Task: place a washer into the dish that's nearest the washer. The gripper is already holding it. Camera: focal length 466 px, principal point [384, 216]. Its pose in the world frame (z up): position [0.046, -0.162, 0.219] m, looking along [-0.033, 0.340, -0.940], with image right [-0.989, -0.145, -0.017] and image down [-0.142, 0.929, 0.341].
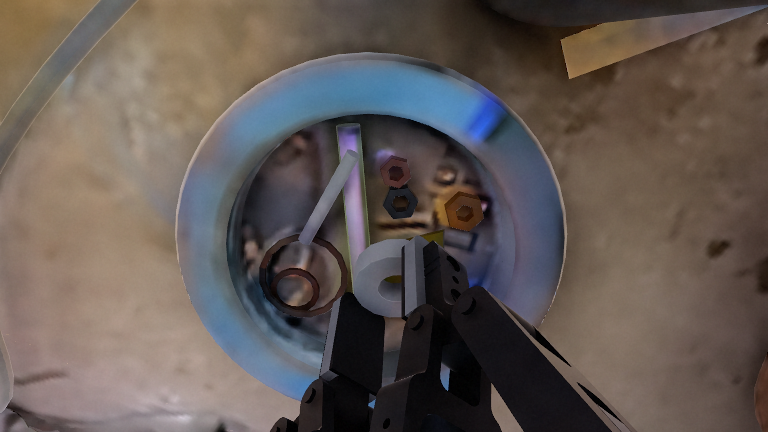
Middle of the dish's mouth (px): [372, 260]
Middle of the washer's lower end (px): [396, 271]
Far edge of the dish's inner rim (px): [368, 380]
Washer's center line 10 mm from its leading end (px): [396, 289]
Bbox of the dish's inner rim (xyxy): [225, 112, 519, 380]
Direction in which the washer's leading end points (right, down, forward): [-0.01, -0.60, 0.80]
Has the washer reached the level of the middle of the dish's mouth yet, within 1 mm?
No
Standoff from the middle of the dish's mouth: 9.6 mm
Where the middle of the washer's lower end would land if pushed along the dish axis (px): [395, 260]
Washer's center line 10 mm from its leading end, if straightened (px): [396, 282]
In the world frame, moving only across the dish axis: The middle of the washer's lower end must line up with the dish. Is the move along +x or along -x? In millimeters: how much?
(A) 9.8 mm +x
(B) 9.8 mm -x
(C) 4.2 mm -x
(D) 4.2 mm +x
A
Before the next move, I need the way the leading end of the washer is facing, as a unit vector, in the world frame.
[0.07, -0.29, -0.96]
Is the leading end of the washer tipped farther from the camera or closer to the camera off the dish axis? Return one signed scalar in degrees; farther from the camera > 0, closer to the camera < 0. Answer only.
-17
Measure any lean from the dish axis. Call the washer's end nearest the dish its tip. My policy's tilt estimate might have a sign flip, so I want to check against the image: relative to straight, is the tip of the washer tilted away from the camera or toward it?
The tip is tilted toward the camera.
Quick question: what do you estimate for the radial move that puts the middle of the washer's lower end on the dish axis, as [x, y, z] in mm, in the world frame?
[9.8, 1.6, 0.0]
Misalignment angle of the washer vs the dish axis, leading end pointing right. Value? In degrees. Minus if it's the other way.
-2
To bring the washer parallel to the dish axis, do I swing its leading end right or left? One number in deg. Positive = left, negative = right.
-2
